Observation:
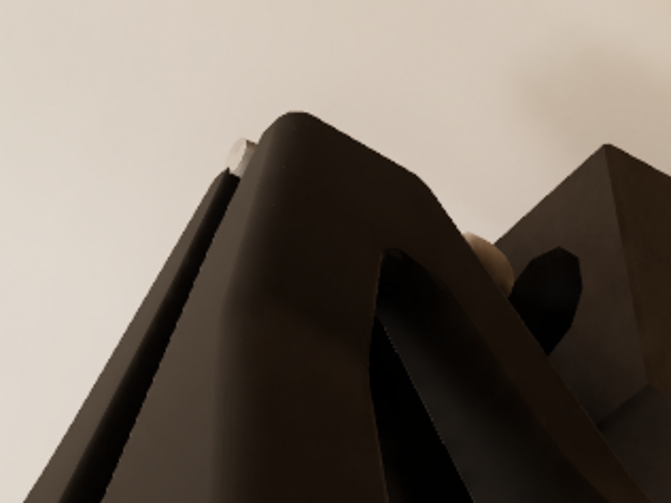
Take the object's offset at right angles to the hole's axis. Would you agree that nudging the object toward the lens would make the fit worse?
No
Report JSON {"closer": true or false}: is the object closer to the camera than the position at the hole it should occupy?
{"closer": false}
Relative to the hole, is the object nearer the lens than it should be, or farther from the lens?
Farther
